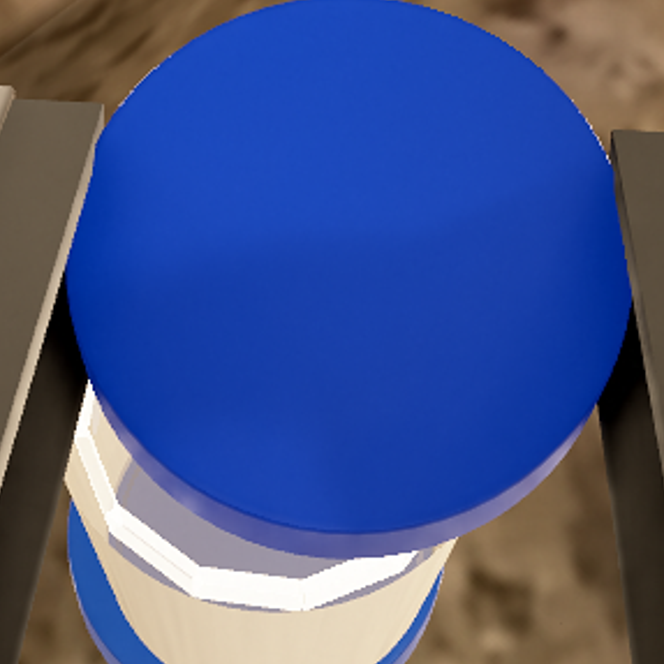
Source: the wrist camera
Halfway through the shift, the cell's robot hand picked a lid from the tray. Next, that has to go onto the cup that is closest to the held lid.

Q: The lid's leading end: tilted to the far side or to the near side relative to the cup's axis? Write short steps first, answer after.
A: If it were straight, the lid would be seen about 22° from end-on
It's seen about 18° from end-on
Its back end leans 22 - 18 = 4° to the near side, so its leading end points to the far side
Answer: far side
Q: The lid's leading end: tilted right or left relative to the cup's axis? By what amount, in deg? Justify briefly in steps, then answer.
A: Leading end at (346, 289)
10 mm back along its center line: (350, 252)
If it were straight, that would be at (352, 243)
The difference has a component of 1.4 px left
At about 12.54 px/mm, that's 1.4 / 12.54 = 0.1 mm
Its back end leans asin(0.1 / 10) = 1° that way, so its leading end points right
Answer: 1° right
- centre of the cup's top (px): (277, 390)
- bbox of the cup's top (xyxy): [70, 205, 478, 592]
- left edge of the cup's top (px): (71, 373)
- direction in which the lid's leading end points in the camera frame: [-0.01, 0.32, 0.95]
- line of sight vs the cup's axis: 19°
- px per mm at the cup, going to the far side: 9.9
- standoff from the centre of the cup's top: 26.3 mm
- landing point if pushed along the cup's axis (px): (334, 391)
